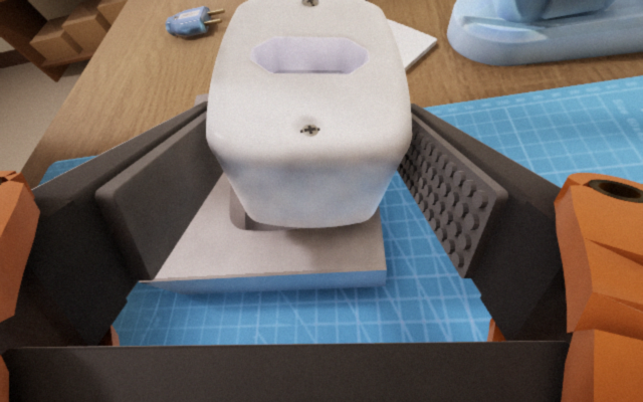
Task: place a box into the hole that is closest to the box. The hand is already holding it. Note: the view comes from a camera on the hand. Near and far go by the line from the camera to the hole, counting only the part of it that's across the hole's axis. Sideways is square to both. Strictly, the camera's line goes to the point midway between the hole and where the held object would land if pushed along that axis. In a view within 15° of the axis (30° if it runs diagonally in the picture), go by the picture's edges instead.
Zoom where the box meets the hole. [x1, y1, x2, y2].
[170, 0, 560, 390]
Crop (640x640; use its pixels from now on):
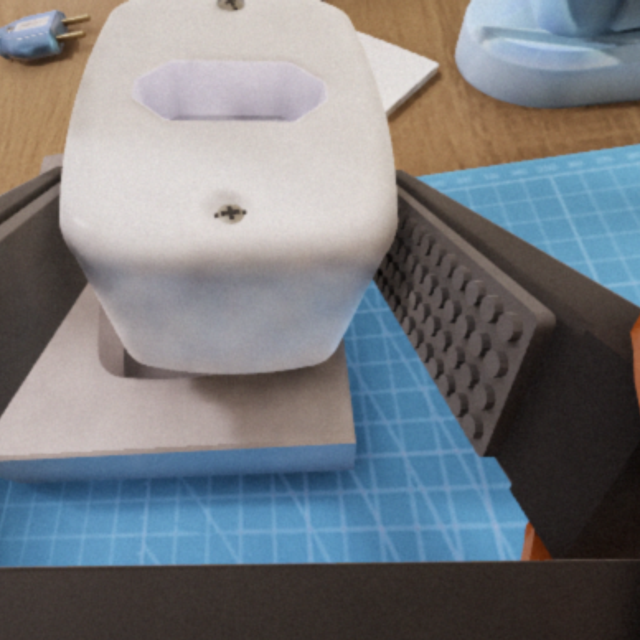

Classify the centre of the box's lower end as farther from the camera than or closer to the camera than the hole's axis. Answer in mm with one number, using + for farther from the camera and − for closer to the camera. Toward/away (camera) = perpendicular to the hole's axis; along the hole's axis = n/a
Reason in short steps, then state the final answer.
Bottom at (232, 247), hole at (195, 258)
Gap along the axis ≈ 11.0 mm
Pushed straight in, it lands at (239, 270)
Its miss has a component of 27.9 px closer to the camera
Scale that way ≈ 2.5 px/mm
Offset = 27.9 / 2.5 = 11.2 mm
Final answer: -11.2

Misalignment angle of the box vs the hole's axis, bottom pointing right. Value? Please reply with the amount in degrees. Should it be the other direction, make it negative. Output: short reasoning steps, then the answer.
Bottom at (232, 247)
30 mm back along its center line: (231, 162)
If it were straight, that would be at (203, 165)
The difference has a component of 27.2 px right
At about 4.39 px/mm, that's 27.2 / 4.39 = 6.2 mm
Its tail end leans asin(6.2 / 30) = 12° that way, so its bottom points left
Final answer: -12
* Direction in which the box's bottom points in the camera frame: [-0.03, 0.49, 0.87]
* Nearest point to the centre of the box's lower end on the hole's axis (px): (184, 236)
